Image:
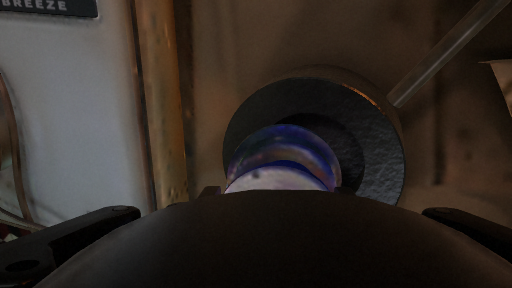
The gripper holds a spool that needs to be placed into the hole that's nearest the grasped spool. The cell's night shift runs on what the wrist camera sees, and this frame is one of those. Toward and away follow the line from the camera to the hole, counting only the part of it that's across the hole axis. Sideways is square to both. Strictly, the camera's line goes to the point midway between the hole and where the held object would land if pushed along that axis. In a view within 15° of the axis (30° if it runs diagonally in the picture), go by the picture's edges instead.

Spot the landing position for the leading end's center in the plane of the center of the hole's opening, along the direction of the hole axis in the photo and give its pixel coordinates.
(289,167)
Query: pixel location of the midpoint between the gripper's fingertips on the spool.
(277,208)
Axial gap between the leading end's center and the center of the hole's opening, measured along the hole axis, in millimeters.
18.2 mm
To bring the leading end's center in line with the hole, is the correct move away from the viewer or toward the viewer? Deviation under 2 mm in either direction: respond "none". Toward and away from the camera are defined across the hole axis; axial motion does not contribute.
Toward
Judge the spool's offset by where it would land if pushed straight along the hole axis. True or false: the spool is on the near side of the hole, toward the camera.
False
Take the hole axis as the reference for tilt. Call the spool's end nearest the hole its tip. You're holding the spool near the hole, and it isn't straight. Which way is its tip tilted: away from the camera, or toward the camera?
away
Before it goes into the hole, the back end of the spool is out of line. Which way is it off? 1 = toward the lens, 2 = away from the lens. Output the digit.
1
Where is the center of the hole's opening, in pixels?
(307,168)
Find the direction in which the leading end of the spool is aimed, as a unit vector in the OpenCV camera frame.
[0.07, -0.26, 0.96]
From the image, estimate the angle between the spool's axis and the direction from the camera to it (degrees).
21.0°
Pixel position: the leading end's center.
(281,182)
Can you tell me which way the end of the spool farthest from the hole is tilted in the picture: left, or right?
Right
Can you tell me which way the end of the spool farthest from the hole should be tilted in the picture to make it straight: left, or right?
Left
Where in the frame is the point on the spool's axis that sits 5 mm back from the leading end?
(281,186)
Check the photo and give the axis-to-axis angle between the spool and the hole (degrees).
14.6°
